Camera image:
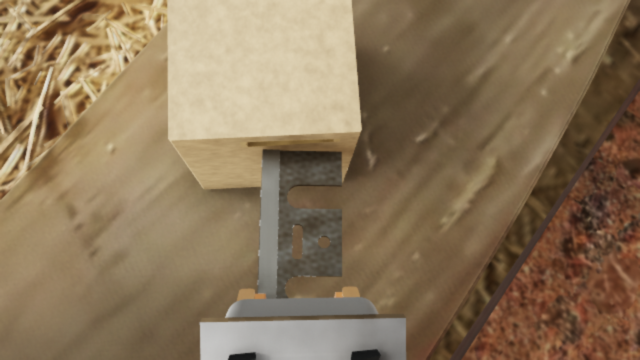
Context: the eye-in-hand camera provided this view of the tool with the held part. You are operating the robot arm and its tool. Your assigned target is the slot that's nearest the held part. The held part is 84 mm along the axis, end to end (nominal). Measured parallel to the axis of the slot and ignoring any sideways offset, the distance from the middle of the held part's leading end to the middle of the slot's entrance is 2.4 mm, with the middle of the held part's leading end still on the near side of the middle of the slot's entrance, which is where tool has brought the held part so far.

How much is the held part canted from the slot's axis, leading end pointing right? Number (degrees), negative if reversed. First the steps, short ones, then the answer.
Leading end at x=301, y=151
30 mm back along its center line: x=300, y=247
If it were straight, that would be at x=307, y=247
The difference has a component of 6.8 px left
At about 3.36 px/mm, that's 6.8 / 3.36 = 2.0 mm
Its back end leans asin(2.0 / 30) = 4° that way, so its leading end points right
Final answer: 4
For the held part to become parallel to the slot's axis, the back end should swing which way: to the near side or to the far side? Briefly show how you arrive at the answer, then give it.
If it were straight, the held part would be seen about 74° from end-on
It's seen about 72° from end-on
Its back end leans 74 - 72 = 2° to the near side, so its leading end points to the far side
Final answer: Far side
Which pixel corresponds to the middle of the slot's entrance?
x=290, y=142
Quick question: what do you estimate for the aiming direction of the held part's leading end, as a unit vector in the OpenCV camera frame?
[0.01, -0.96, 0.27]
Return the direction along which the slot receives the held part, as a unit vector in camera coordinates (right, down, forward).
[-0.06, -0.97, 0.22]
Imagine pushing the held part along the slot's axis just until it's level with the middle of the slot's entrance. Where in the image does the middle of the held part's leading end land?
x=301, y=143
